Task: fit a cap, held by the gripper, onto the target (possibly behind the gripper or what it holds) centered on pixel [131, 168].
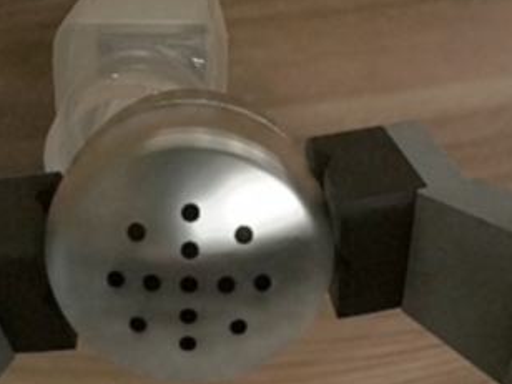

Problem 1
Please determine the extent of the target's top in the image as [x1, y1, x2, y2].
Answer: [43, 83, 220, 240]
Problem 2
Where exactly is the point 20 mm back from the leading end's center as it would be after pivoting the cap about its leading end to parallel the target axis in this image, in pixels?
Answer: (196, 315)
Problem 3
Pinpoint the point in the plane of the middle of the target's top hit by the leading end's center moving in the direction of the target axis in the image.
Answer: (187, 149)
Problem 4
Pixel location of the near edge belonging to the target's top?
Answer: (134, 82)
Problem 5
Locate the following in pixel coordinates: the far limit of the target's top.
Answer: (130, 240)
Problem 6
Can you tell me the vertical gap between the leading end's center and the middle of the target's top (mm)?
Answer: 18.1 mm
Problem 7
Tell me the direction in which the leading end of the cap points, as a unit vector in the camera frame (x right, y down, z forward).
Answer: [-0.02, -0.16, 0.99]
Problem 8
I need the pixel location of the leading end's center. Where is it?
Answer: (190, 210)
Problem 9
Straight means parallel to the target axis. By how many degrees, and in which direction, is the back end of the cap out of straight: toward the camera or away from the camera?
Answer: 14.8°, toward the camera
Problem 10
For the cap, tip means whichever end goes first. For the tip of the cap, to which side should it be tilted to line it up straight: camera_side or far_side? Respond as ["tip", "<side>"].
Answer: ["tip", "camera_side"]
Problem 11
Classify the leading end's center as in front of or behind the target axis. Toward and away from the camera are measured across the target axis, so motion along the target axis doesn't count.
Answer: In front
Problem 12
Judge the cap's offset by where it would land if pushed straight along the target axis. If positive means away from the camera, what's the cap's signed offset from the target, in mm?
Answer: -4.1 mm
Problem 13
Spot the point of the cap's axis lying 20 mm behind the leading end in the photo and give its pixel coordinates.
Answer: (189, 273)
